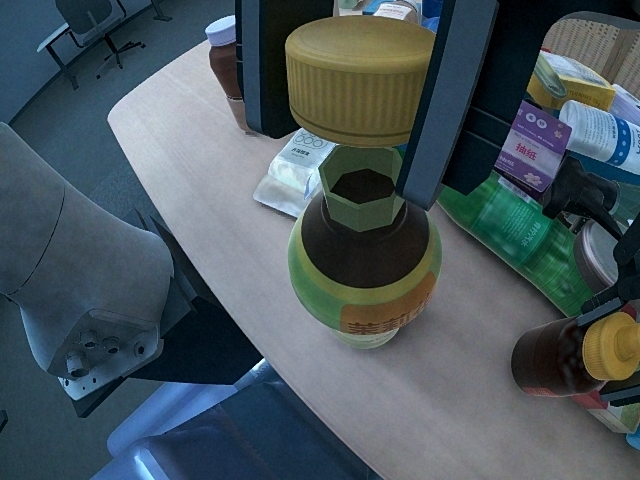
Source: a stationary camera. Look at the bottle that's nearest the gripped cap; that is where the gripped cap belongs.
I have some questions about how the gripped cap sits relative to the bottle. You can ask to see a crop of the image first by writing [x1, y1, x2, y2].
[170, 0, 490, 320]
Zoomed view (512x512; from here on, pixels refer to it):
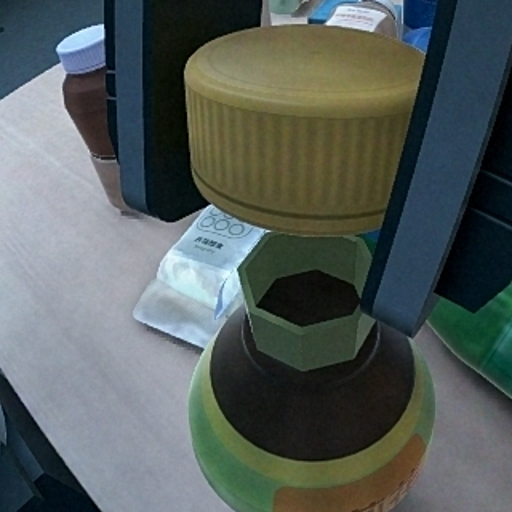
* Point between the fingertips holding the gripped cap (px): (295, 197)
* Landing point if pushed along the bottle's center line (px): (316, 285)
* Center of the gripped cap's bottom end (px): (312, 166)
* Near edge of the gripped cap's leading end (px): (318, 242)
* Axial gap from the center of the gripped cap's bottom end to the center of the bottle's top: 26 mm
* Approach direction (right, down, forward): [0.14, 0.44, 0.89]

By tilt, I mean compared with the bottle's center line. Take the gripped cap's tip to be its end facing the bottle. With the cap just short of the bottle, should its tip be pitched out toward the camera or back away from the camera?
Back away from the camera

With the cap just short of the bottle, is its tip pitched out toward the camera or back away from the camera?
Out toward the camera

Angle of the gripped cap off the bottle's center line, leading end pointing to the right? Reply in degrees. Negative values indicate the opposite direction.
-4.0

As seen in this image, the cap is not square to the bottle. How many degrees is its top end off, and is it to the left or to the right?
4.0 degrees, to the right
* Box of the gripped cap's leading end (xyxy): [193, 116, 430, 242]
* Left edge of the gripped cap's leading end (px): (194, 167)
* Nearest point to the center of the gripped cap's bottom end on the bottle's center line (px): (301, 153)
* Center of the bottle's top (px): (308, 272)

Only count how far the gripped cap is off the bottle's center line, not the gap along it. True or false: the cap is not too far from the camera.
True

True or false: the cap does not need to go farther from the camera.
False
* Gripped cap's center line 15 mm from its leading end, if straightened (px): (306, 68)
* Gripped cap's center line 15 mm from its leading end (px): (314, 63)
